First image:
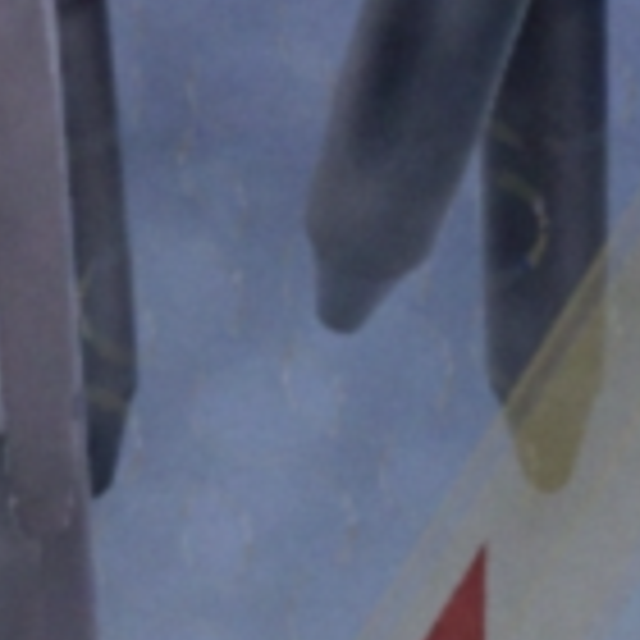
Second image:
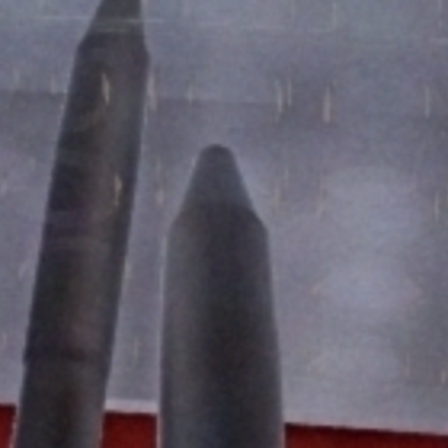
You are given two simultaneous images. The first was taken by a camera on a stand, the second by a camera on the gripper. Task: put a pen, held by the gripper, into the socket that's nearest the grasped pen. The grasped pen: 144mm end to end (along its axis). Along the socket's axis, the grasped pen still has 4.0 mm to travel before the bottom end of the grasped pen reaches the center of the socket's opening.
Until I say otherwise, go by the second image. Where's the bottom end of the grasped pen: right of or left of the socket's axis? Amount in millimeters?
Right, 0.5 mm
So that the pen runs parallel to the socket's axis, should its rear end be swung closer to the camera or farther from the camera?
Farther
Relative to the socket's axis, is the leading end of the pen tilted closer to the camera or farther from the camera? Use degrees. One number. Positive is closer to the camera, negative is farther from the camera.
-14
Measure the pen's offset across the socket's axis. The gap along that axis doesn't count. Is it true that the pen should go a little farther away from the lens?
No
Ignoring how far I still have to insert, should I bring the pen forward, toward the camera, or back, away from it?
I should bring it forward.
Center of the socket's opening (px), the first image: (369, 364)
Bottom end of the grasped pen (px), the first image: (338, 319)
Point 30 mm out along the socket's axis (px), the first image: (376, 70)
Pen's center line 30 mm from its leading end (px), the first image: (416, 87)
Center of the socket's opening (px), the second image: (215, 105)
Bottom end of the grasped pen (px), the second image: (215, 152)
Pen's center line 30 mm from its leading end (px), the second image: (219, 374)
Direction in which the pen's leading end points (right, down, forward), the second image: [-0.02, -0.81, 0.58]
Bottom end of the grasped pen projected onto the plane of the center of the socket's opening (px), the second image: (218, 121)
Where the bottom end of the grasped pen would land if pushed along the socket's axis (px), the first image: (337, 356)
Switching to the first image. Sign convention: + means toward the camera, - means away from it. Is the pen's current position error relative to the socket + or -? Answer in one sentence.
The error is -.
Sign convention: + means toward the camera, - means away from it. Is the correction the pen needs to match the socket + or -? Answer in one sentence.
The correction is +.
